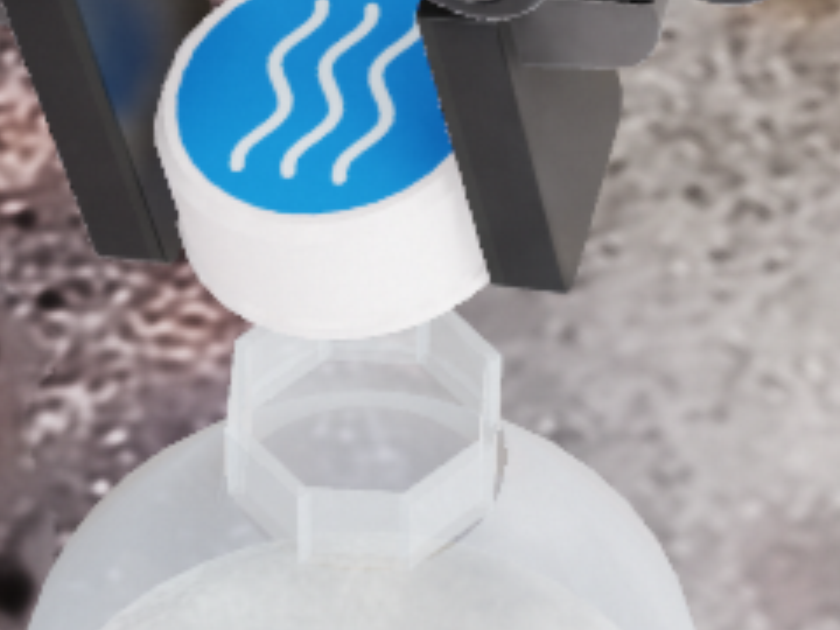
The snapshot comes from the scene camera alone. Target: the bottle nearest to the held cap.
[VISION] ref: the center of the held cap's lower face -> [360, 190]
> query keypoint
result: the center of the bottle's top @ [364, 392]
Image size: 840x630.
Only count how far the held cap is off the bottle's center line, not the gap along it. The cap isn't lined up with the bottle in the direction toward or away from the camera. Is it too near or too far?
Too near
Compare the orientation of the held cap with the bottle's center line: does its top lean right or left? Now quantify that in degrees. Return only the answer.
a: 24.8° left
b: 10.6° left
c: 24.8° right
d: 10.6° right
b
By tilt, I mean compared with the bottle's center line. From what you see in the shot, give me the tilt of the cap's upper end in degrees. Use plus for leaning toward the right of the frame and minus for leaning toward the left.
-10.6°
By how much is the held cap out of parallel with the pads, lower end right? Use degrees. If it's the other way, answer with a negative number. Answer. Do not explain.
-0.4
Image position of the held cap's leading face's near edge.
[361, 339]
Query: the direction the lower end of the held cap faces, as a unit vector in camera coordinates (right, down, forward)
[0.15, 0.62, 0.77]
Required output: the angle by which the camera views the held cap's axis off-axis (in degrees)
39.3°
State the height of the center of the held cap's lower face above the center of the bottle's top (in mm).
34.3 mm
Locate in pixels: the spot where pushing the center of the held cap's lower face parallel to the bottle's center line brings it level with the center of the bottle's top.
[362, 421]
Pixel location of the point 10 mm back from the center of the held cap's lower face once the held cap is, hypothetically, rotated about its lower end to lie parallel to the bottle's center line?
[360, 117]
